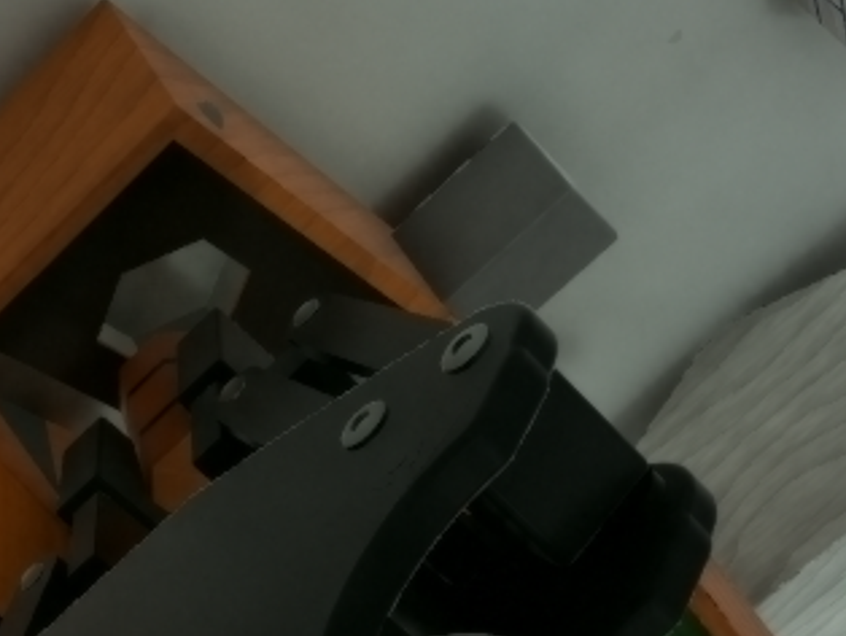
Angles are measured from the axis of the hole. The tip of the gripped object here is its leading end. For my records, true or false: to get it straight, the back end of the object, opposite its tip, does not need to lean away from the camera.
False
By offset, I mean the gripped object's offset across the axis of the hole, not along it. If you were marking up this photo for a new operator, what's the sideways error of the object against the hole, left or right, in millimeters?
Left, 4 mm
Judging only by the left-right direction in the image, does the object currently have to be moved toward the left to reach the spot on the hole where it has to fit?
No
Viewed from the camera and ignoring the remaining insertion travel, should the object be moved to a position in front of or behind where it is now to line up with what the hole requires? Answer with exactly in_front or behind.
in_front
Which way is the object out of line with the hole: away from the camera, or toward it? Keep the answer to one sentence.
It is out of line away from the camera.
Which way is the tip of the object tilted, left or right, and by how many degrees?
Right, 6 degrees
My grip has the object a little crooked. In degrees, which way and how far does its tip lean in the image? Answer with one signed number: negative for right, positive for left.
-6°
